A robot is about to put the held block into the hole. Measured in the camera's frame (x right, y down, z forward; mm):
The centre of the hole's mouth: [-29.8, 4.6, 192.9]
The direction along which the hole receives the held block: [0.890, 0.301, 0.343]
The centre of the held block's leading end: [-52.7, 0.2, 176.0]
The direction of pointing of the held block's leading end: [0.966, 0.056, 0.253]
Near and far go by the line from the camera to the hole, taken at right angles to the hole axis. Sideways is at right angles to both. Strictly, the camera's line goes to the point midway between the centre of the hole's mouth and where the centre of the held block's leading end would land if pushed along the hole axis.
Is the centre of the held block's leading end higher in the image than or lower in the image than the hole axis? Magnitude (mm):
lower, 3.8 mm
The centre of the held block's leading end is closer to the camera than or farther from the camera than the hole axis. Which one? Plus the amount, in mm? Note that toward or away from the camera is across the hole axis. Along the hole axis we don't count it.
closer, 7.7 mm
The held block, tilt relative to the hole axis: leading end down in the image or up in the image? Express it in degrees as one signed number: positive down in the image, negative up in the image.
-14
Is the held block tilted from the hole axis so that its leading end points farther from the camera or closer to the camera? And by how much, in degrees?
closer, 6°
